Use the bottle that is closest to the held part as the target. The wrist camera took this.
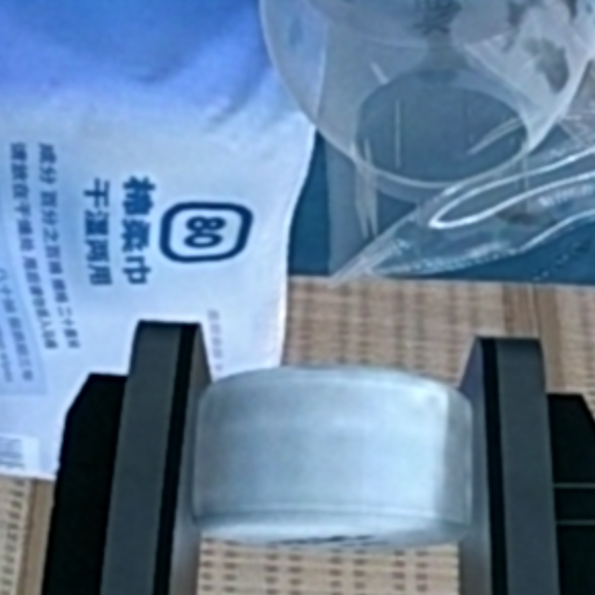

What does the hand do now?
Tilt the held part's tail end 2 degrees right and 15 degrees closer to the camera, pivoting on its leading end. Move the held part 14.0 mm right and 10.2 mm farther from the camera. Then push it straight on.
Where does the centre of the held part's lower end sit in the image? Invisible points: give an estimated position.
(335, 396)
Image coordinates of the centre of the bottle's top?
(444, 215)
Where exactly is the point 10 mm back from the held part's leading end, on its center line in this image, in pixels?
(332, 484)
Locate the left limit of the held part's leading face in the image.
(201, 394)
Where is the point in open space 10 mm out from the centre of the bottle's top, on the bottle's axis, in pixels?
(447, 274)
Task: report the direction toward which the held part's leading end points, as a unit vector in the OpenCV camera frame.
[0.01, -0.96, 0.27]
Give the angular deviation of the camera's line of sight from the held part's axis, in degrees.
77
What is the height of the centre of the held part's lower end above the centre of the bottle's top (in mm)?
33.5
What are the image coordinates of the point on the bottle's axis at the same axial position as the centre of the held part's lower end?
(455, 434)
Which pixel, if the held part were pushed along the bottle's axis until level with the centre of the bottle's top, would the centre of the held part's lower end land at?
(339, 169)
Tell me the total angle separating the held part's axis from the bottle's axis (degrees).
15
